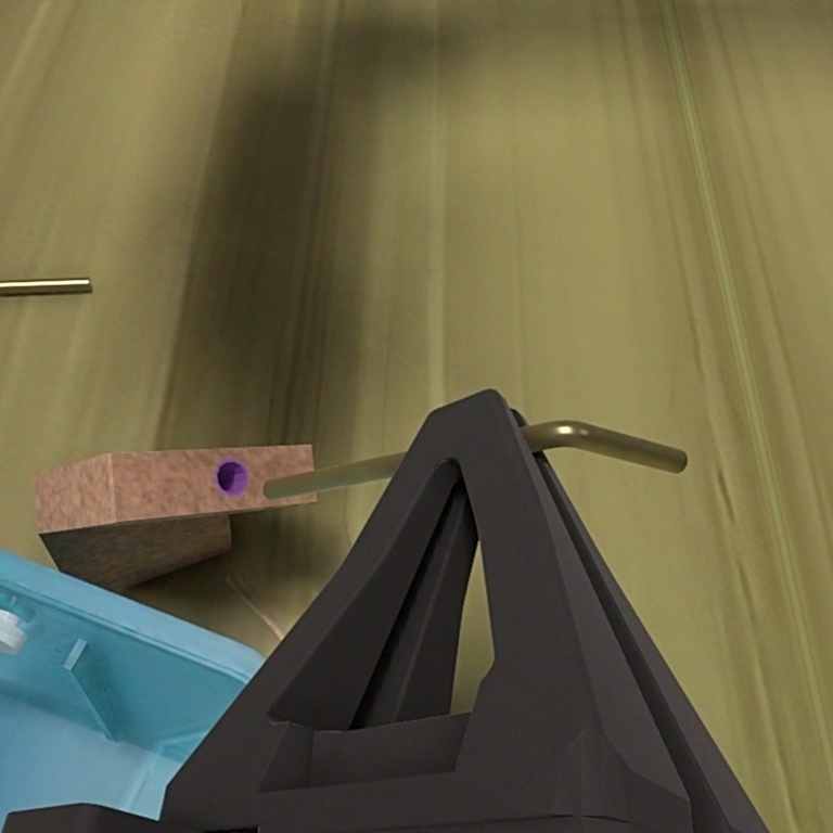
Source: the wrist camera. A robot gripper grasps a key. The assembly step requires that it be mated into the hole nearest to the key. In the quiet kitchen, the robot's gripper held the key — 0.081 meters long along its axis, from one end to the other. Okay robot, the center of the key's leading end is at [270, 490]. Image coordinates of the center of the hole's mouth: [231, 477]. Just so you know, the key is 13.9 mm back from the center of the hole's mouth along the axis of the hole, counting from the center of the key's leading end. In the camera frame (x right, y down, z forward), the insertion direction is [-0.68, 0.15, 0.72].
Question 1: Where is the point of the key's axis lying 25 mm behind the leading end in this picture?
[358, 473]

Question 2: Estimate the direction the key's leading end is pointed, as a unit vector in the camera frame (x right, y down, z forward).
[-0.78, 0.18, 0.60]

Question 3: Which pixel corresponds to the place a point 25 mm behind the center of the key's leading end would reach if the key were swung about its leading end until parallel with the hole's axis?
[344, 478]

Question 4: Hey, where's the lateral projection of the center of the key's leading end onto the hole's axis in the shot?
[266, 470]

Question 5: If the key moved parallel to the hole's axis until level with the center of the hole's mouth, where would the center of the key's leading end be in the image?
[236, 495]

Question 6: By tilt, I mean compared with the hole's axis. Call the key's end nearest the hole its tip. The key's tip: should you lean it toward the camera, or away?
away

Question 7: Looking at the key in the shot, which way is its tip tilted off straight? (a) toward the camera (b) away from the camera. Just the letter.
a

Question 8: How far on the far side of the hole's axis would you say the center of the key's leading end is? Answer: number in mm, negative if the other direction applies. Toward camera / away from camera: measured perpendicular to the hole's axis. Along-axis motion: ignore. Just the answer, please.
0
